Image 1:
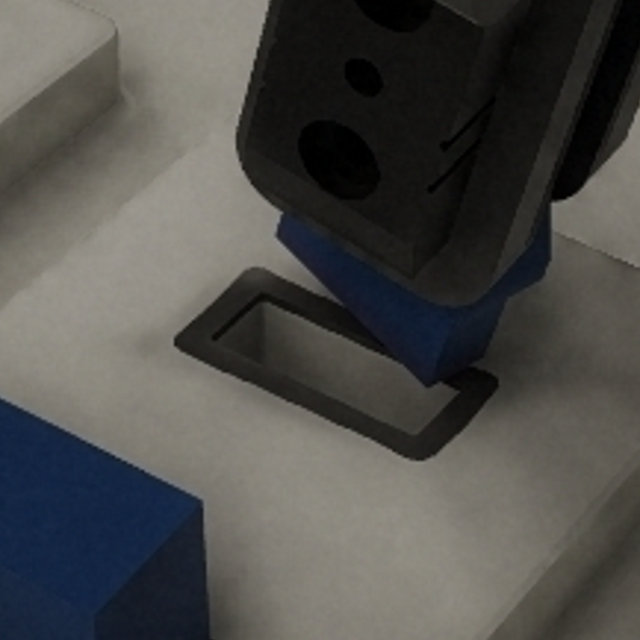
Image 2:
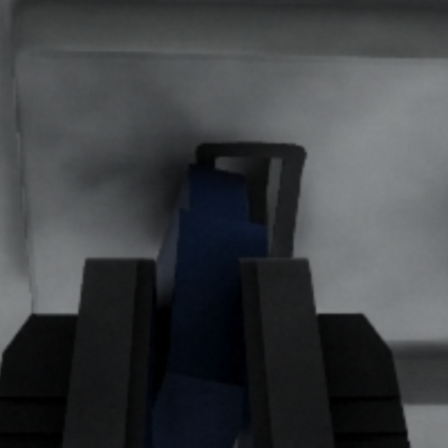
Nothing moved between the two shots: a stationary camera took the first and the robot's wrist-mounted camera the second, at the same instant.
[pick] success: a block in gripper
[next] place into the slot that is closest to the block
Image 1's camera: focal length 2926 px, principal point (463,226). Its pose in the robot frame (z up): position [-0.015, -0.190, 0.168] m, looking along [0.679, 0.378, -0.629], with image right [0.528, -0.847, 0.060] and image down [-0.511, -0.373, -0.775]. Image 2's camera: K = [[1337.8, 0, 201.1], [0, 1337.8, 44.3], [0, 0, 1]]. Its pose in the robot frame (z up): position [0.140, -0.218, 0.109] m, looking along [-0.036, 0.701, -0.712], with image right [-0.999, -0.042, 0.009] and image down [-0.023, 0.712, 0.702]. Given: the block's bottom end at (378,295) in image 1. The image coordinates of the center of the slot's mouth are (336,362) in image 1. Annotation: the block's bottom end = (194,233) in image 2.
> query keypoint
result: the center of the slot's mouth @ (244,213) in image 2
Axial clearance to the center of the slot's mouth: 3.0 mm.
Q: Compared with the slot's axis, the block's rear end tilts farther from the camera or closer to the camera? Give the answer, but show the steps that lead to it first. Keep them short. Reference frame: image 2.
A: If it were straight, the block would be seen about 53° from end-on
It's seen about 39° from end-on
Its rear end leans 53 - 39 = 14° closer to the camera, so its leading end points farther from the camera
Answer: closer
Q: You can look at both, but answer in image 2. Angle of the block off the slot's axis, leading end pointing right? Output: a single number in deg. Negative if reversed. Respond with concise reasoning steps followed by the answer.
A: Leading end at (194,233)
20 mm back along its center line: (196,365)
If it were straight, that would be at (195,395)
The difference has a component of 2.2 px right
At about 10.15 px/mm, that's 2.2 / 10.15 = 0.2 mm
Its rear end leans asin(0.2 / 20) = 1° that way, so its leading end points left
Answer: -1
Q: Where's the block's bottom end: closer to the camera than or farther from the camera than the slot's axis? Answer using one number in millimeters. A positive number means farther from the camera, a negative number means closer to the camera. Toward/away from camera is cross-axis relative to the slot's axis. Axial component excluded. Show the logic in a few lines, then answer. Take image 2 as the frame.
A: Image 2: leading end at (194,233), slot at (244,213)
Image 1: leading end at (378,295), slot at (336,362)
Let g be the gap along the axis, d the offset away from image 2's camera, and s the offset to the right in image 2
s ≈ -5.6 mm
In image 2 it looks 2.0 mm out along the axis: 0.79 g + 0.62 d + 0.01 s = 2.0
In image 1 it looks 3.1 mm across the axis (right is positive): -0.88 d - 0.48 s = 3.1
Solving: g = 3.0 mm, d = -0.5 mm
Answer: -0.5
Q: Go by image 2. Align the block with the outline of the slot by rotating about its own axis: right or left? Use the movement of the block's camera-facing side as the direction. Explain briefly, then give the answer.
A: Across its leading end, its midline runs from (167,228) to (222,239)
Matched to the slot, that would run from (166,233) to (223,234)
So it's rolled about 13° right
Answer: left
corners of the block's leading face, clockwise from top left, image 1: (274,235), (331,206), (484,356), (427,389)
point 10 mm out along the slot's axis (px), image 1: (341,264)
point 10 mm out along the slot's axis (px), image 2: (247,287)
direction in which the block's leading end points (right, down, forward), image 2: [-0.01, -0.52, 0.85]
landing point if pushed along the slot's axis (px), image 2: (194,212)
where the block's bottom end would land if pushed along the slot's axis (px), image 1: (377,324)
